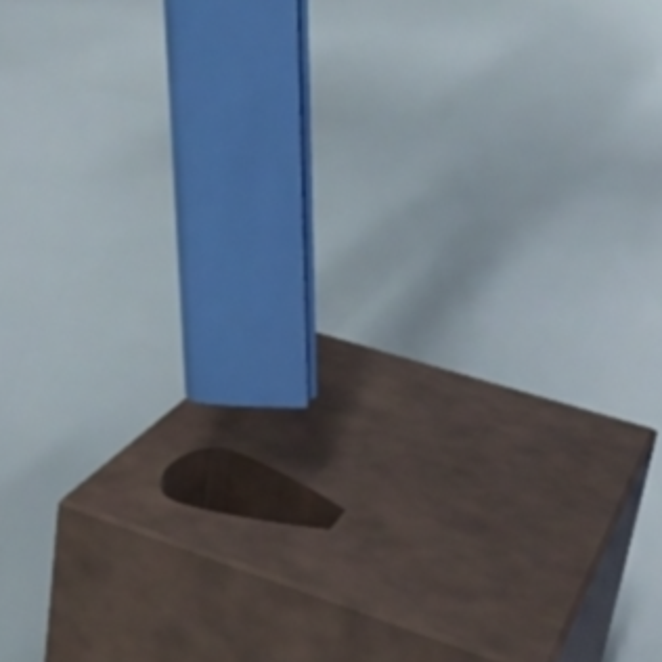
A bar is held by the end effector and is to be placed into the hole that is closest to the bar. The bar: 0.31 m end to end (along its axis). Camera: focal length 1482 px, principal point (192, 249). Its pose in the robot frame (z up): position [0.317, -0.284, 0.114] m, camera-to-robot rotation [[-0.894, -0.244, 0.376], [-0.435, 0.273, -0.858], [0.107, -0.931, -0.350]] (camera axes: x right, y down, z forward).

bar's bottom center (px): (249, 392)
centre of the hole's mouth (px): (252, 491)
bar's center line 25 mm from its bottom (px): (239, 140)
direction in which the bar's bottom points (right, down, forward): [0.05, 0.94, 0.33]
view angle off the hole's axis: 61 degrees
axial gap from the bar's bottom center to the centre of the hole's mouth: 10 mm
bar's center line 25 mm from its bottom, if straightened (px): (283, 143)
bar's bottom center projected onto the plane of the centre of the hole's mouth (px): (237, 481)
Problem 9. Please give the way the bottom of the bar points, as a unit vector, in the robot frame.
[-0.15, -0.04, -0.99]
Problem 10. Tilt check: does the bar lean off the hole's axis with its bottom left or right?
right
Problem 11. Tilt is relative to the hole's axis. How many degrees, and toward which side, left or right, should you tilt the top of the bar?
9 degrees, right
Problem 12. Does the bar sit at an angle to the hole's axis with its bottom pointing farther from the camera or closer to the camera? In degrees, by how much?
closer, 1 degree
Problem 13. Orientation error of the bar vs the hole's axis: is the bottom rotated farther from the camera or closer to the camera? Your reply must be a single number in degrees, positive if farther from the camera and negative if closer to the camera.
-1
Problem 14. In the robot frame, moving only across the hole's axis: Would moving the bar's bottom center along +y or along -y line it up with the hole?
+y
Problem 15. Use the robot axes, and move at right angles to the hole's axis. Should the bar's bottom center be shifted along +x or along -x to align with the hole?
-x
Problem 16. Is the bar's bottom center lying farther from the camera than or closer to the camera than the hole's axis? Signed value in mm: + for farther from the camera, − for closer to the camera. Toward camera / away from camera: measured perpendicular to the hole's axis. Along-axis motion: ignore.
2
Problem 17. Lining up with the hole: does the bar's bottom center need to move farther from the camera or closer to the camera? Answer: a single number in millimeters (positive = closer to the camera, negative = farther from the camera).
2
